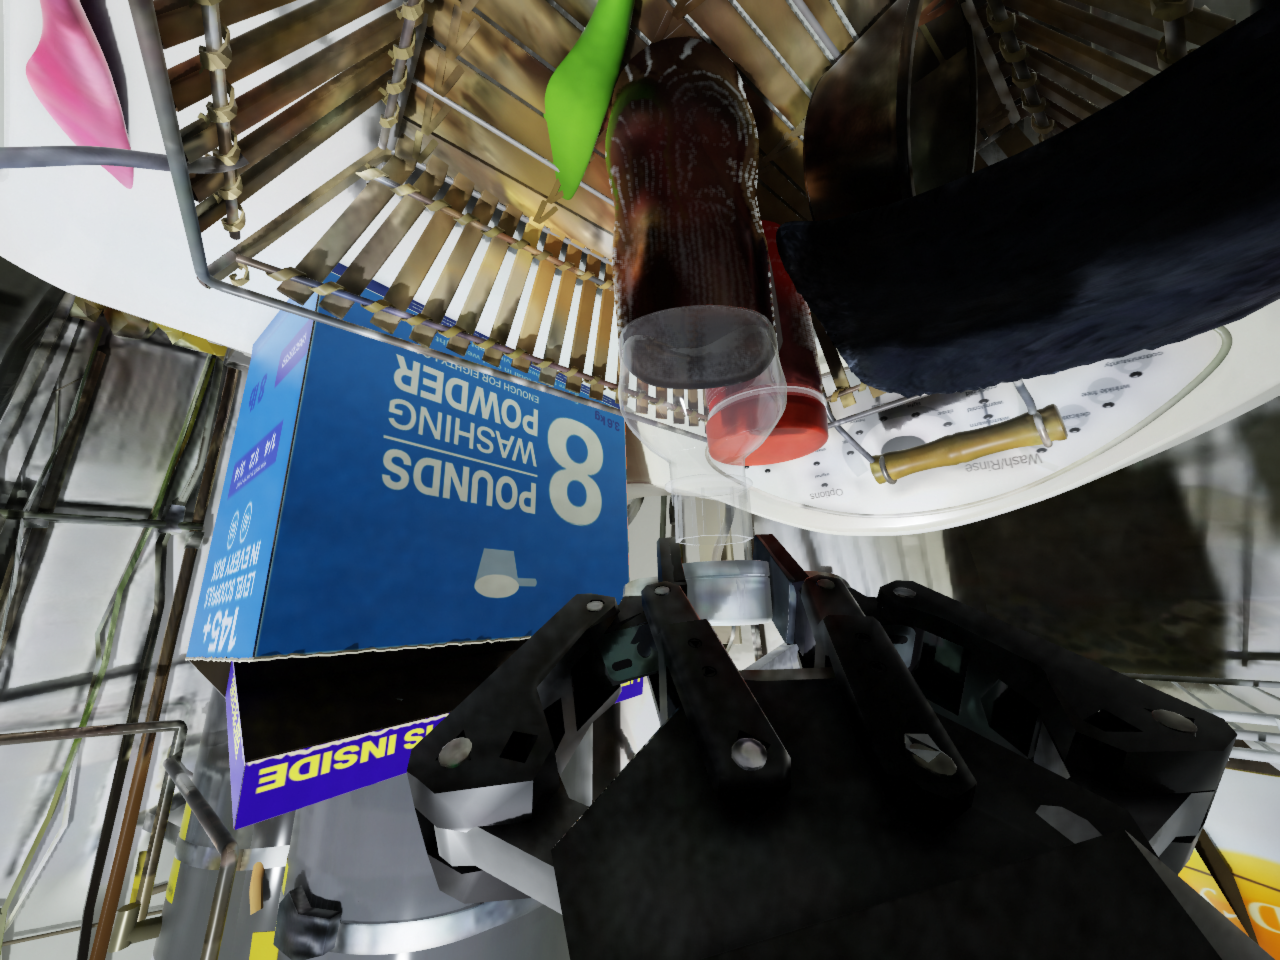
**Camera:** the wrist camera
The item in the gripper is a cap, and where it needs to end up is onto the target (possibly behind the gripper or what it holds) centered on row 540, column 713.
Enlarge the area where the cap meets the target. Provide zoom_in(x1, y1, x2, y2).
zoom_in(630, 510, 770, 650)
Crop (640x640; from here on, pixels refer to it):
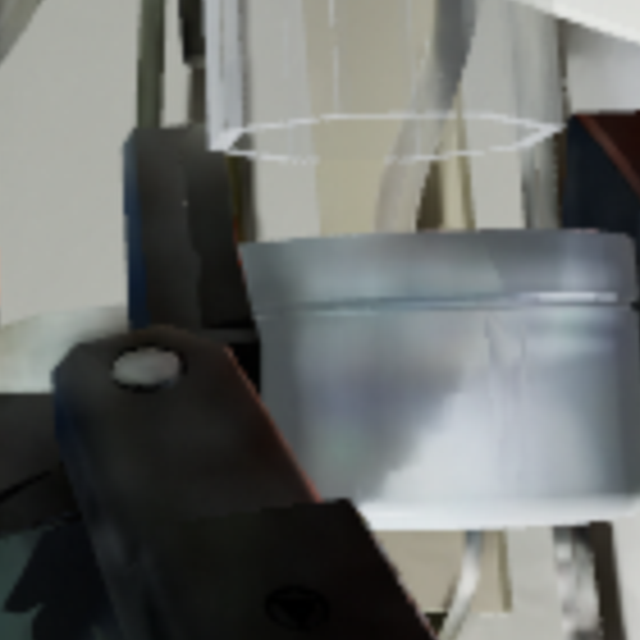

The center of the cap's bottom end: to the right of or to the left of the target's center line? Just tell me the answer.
right

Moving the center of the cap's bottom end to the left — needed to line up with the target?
yes

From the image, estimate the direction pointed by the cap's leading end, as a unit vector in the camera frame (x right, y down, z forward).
[-0.02, -0.97, 0.26]

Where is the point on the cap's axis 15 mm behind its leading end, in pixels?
(434, 453)

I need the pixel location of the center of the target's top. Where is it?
(379, 139)

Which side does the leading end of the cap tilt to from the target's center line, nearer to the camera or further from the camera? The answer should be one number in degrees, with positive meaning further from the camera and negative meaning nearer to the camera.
-1

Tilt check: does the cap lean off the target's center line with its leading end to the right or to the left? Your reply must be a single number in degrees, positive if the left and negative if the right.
0

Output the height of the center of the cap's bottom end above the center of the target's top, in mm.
7.6 mm

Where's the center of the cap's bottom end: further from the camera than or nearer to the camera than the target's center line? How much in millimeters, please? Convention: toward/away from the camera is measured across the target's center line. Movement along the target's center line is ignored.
Can't tell exactly from this view: somewhere between 1.0 mm further and 12.0 mm further. I'd look again from closer, or from another side.

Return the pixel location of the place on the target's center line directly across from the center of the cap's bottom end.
(385, 242)

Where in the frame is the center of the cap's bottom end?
(420, 245)

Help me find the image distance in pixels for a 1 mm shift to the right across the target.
13.5

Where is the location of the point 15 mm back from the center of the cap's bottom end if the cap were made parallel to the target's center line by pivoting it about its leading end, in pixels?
(433, 453)
